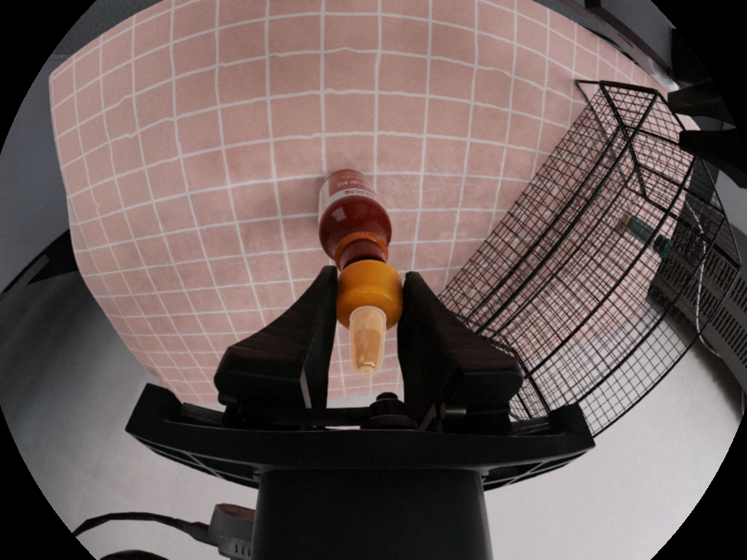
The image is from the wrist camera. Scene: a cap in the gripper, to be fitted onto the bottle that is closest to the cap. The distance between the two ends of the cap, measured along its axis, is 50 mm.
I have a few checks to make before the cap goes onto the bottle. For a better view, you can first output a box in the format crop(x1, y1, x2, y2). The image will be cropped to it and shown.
crop(260, 200, 480, 420)
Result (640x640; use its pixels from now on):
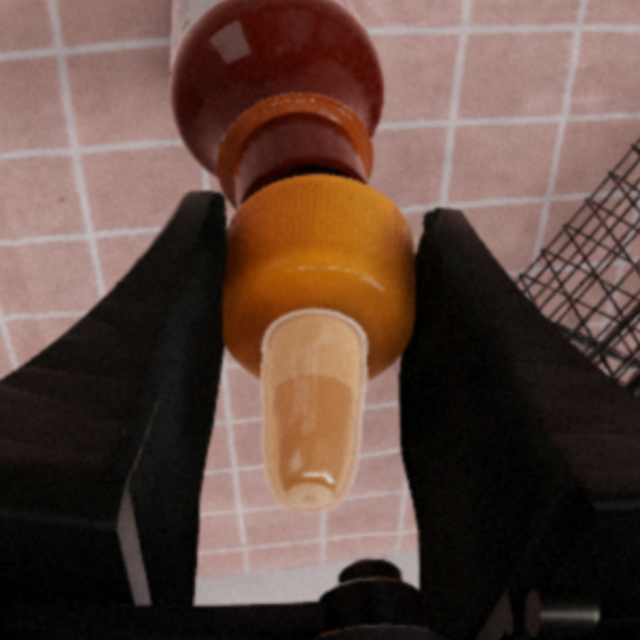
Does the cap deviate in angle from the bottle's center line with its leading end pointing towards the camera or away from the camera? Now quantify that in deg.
1 degree towards
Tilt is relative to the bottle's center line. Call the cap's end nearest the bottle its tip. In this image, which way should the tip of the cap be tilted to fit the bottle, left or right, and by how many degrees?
Left, 9 degrees
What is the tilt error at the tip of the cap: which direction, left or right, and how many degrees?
Right, 9°
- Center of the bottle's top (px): (307, 215)
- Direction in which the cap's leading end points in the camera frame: [-0.01, -0.62, 0.78]
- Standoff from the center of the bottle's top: 1.12 cm
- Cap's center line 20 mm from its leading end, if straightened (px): (338, 331)
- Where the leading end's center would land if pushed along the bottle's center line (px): (309, 214)
